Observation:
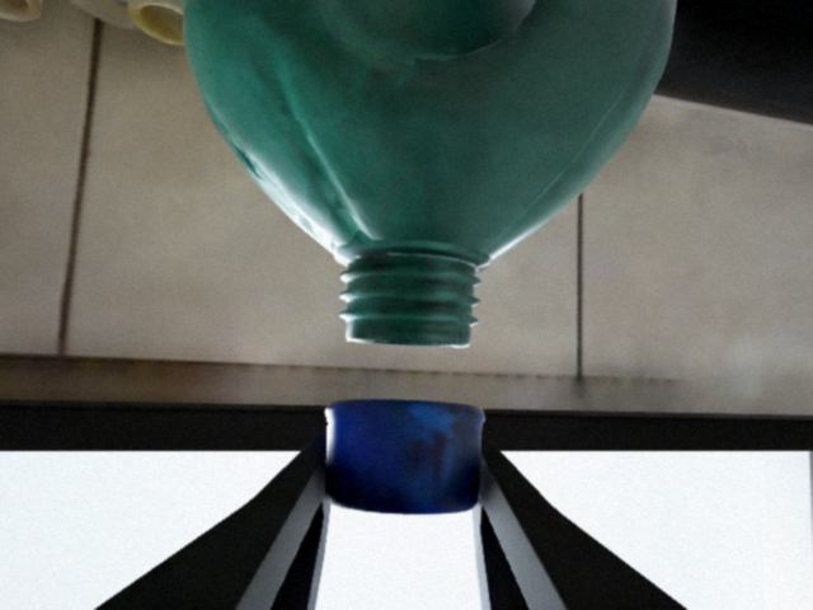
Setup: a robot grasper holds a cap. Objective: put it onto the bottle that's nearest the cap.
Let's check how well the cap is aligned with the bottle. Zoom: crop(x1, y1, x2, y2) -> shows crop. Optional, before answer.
crop(300, 280, 540, 520)
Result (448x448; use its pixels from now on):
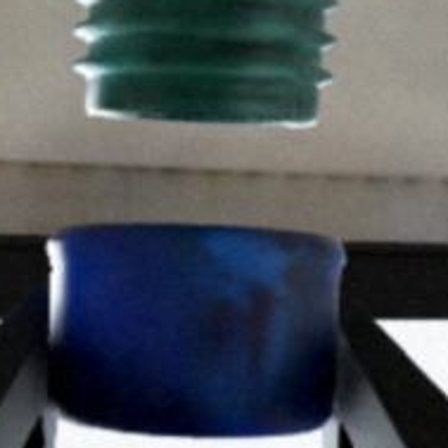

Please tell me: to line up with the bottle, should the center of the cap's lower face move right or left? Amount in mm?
0 mm

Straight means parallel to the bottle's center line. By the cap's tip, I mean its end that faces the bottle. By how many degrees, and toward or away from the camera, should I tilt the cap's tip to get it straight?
10 degrees, toward the camera.

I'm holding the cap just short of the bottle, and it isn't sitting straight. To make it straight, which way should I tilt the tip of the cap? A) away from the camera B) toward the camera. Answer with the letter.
B

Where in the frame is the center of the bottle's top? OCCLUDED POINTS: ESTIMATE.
(201, 120)

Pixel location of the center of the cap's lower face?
(196, 237)

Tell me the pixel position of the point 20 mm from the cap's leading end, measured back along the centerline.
(190, 417)

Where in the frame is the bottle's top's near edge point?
(201, 116)

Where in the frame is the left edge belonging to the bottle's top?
(85, 114)

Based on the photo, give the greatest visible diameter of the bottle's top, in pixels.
232 px

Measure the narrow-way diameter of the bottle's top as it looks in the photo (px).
6 px

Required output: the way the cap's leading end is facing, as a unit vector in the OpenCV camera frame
[0.04, -0.96, 0.28]

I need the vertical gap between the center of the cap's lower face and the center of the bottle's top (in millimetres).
14 mm

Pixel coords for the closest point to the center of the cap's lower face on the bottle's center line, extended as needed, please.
(195, 239)

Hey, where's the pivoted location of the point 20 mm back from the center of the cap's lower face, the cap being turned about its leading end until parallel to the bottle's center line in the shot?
(188, 411)

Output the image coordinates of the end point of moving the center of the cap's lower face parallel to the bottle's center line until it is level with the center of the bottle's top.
(202, 120)
